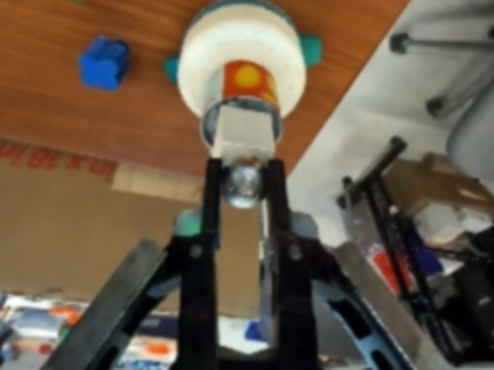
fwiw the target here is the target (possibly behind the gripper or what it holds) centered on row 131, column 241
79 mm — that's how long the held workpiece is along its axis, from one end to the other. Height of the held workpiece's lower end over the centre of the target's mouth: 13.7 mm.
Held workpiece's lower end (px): (241, 131)
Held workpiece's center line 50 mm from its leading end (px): (243, 165)
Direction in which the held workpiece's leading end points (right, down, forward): [-0.01, -0.33, 0.95]
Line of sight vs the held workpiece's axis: 22°
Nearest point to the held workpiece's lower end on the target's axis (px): (241, 143)
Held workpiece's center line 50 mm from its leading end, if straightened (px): (241, 190)
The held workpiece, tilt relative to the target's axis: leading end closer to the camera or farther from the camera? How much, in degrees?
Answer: Farther, 21°
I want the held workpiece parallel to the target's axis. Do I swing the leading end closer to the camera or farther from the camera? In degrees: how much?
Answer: Closer, 21°
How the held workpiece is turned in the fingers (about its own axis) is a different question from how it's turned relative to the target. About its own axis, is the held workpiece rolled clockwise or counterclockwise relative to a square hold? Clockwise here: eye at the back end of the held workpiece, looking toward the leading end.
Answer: Clockwise
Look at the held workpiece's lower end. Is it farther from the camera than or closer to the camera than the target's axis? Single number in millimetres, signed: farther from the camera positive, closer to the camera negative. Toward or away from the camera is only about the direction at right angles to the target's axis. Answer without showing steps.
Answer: -12
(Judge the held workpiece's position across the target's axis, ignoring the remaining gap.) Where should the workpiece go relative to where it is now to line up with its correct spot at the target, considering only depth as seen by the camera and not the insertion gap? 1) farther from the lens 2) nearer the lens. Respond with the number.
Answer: 1
